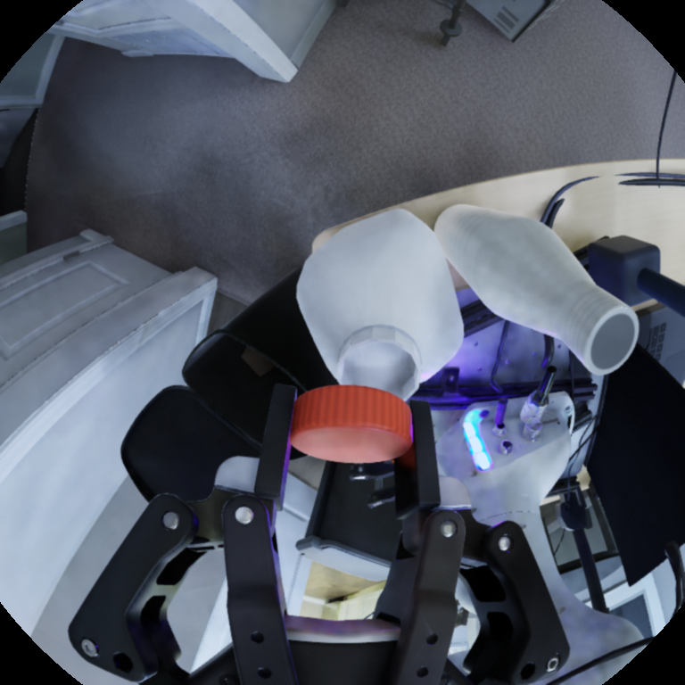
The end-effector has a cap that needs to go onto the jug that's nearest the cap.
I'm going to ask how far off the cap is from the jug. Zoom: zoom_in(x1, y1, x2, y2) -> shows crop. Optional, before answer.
zoom_in(260, 300, 460, 500)
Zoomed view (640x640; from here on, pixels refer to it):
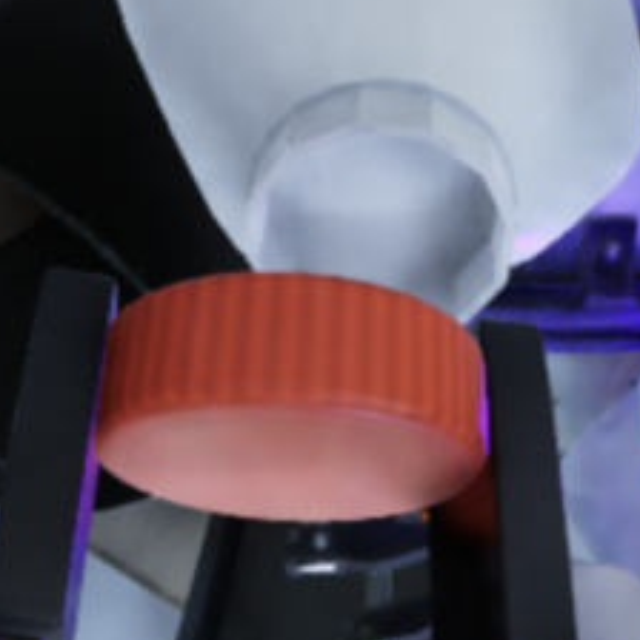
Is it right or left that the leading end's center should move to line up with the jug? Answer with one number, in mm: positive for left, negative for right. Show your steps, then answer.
Leading end at x=292, y=358, jug at x=380, y=244
Gap along the axis ≈ 22.7 mm
Pushed straight on, it lands at x=314, y=237
Its miss has a component of 66.9 px left
Scale that way ≈ 8.03 px/mm
Offset = 66.9 / 8.03 = 8.3 mm
Answer: -8.3
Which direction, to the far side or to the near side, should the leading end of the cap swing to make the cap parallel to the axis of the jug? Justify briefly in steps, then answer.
If it were straight, the cap would be seen about 42° from end-on
It's seen about 65° from end-on
Its tail end leans 65 - 42 = 23° to the far side, so its leading end points to the near side
Answer: Far side
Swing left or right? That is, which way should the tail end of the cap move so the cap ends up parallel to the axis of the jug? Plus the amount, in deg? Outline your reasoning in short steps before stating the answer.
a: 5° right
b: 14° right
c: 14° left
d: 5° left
Leading end at x=292, y=358
10 mm back along its center line: x=287, y=446
If it were straight, that would be at x=280, y=425
The difference has a component of 8.3 px right
At about 10.11 px/mm, that's 8.3 / 10.11 = 0.8 mm
Its tail end leans asin(0.8 / 10) = 5° that way, so its leading end points left
Answer: d
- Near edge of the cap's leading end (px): x=304, y=264
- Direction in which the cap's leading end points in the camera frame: [0.07, -0.79, 0.61]
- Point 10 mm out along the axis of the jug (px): x=377, y=293
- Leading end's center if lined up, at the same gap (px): x=371, y=366
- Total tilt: 24°
